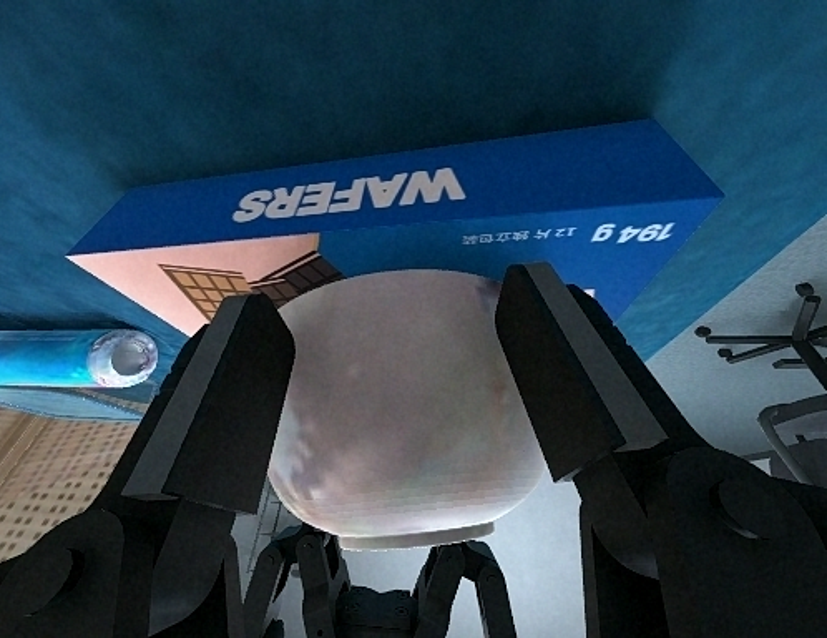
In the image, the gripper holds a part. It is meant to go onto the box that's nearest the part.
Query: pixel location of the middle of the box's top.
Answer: (370, 316)

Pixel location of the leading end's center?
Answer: (400, 362)

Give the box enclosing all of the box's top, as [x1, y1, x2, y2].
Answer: [61, 191, 732, 364]

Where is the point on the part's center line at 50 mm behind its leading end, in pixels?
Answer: (412, 497)

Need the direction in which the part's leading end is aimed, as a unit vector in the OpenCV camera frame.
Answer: [-0.08, -0.84, 0.54]

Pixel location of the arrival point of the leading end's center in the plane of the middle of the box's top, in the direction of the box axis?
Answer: (402, 325)

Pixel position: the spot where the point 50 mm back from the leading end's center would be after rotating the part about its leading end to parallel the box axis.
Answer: (391, 497)

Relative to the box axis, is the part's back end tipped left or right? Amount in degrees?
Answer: right, 8°

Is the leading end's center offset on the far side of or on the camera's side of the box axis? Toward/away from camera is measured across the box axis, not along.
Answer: far side

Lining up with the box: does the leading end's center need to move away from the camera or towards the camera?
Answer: towards

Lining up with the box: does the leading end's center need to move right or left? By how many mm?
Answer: left, 15.2 mm

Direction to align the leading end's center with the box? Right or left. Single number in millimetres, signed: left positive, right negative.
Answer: 15.2
